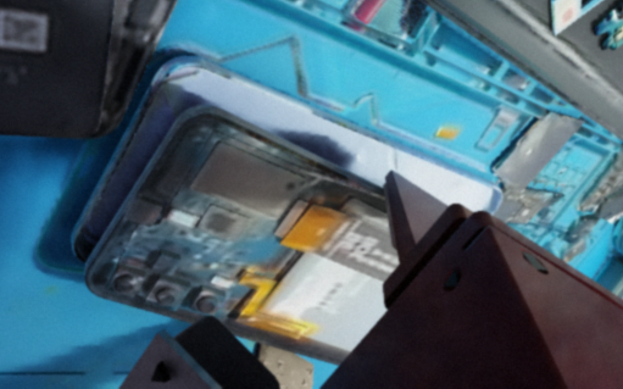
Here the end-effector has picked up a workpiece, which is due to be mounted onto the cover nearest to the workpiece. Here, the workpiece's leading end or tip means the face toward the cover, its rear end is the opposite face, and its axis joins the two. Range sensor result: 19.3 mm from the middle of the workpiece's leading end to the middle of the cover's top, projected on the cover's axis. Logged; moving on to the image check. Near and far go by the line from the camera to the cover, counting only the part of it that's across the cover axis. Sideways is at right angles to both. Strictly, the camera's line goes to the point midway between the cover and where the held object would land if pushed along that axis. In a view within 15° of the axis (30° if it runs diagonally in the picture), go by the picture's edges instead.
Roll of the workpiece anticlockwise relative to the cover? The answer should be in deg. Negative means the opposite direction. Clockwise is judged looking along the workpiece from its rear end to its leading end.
-1
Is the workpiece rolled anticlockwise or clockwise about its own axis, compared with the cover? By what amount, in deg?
clockwise, 1°
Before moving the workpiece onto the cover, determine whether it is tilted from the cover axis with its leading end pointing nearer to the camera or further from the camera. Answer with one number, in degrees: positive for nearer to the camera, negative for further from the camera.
-8
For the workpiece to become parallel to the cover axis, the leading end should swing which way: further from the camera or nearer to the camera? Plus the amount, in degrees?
nearer, 8°
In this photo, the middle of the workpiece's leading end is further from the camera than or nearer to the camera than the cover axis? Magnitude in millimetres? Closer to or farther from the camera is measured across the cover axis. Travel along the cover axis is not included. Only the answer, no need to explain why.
further, 6.4 mm
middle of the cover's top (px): x=326, y=220
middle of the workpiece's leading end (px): x=343, y=272
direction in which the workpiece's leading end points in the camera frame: [-0.22, -0.52, 0.82]
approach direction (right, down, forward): [-0.40, -0.54, 0.74]
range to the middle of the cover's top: 21.7 cm
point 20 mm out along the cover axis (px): x=349, y=257
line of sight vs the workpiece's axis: 47°
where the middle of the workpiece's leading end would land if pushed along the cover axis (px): x=321, y=236
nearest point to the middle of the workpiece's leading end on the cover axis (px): x=348, y=256
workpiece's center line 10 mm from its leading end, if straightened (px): x=356, y=293
